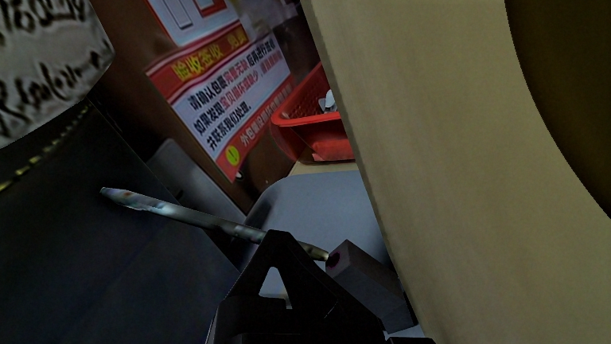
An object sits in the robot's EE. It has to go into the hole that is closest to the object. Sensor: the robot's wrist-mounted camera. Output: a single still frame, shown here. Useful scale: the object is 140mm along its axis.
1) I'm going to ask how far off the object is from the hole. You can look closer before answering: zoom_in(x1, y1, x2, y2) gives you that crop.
zoom_in(270, 200, 370, 300)
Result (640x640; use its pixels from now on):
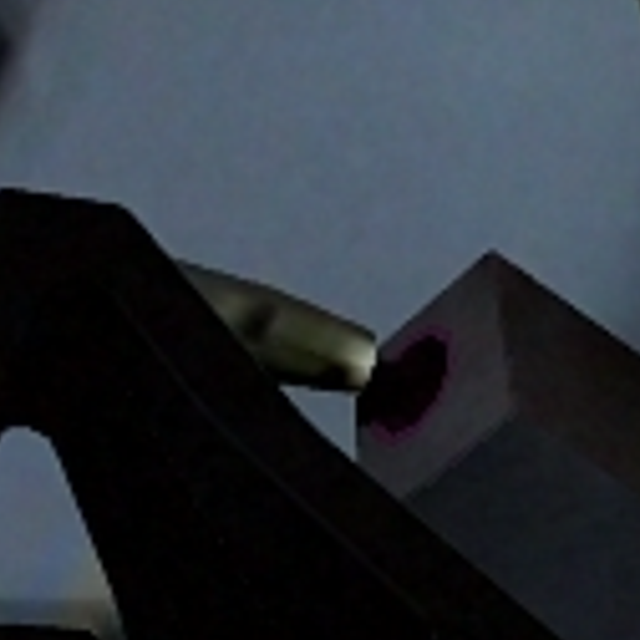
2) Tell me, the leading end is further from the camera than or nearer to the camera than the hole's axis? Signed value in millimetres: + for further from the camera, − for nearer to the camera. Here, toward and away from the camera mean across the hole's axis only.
3.0
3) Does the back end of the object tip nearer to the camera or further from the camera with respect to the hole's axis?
further
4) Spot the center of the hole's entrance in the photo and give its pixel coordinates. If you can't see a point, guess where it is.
[412, 383]
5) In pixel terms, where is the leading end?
[365, 362]
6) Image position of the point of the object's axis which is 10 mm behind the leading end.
[271, 335]
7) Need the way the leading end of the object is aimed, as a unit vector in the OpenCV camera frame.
[0.95, 0.31, 0.11]
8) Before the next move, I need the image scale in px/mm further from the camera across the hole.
5.1
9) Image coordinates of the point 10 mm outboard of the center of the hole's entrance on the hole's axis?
[335, 332]
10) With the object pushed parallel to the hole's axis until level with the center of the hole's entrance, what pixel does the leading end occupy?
[395, 382]
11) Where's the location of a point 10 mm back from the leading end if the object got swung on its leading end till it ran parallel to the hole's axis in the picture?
[288, 311]
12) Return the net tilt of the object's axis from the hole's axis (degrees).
20
